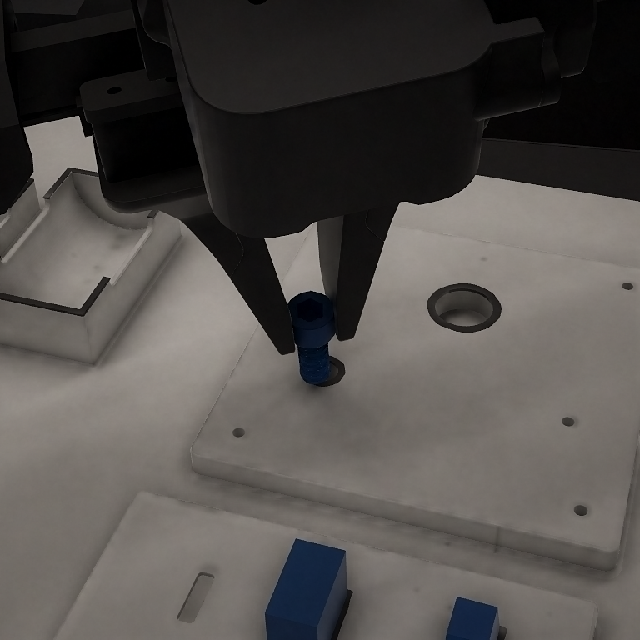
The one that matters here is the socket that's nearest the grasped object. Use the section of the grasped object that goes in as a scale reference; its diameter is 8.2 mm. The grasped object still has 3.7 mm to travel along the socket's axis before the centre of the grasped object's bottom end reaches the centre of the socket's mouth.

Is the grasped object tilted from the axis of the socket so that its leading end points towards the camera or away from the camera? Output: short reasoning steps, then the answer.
Leading end at [315, 373]
20 mm back along its center line: [311, 330]
If it were straight, that would be at [313, 318]
The difference has a component of 10.4 px towards the camera
At about 2.53 px/mm, that's 10.4 / 2.53 = 4.1 mm
Its top leans asin(4.1 / 20) = 12° that way, so its leading end points away from the camera
Answer: Away
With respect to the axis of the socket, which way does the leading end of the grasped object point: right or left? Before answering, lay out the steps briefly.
Leading end at [315, 373]
20 mm back along its center line: [311, 330]
If it were straight, that would be at [313, 318]
The difference has a component of 2.2 px left
At about 3.81 px/mm, that's 2.2 / 3.81 = 0.6 mm
Its top leans asin(0.6 / 20) = 2° that way, so its leading end points right
Answer: Right
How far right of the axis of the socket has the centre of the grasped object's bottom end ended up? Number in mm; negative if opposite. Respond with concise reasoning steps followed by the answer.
Leading end at [315, 373], socket at [322, 370]
Gap along the axis ≈ 3.7 mm
Pushed straight in, it lands at [315, 382]
Its miss has a component of 6.9 px left
Scale that way ≈ 3.6 px/mm
Offset = 6.9 / 3.6 = 1.9 mm
Answer: -1.9
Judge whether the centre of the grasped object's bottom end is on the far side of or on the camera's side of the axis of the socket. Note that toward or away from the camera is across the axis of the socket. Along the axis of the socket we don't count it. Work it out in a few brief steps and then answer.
Leading end at [315, 373], socket at [322, 370]
Gap along the axis ≈ 3.7 mm
Pushed straight in, it lands at [315, 382]
Its miss has a component of 12.5 px towards the camera
Scale that way ≈ 2.5 px/mm
Offset = 12.5 / 2.5 = 5.0 mm
Answer: Camera's side
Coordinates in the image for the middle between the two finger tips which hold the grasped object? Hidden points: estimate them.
[317, 334]
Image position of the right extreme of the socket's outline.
[338, 369]
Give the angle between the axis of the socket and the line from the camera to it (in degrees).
46
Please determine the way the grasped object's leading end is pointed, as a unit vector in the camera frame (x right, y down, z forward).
[0.05, 0.60, 0.80]
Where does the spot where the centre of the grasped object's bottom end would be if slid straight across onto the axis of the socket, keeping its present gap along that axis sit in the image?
[322, 360]
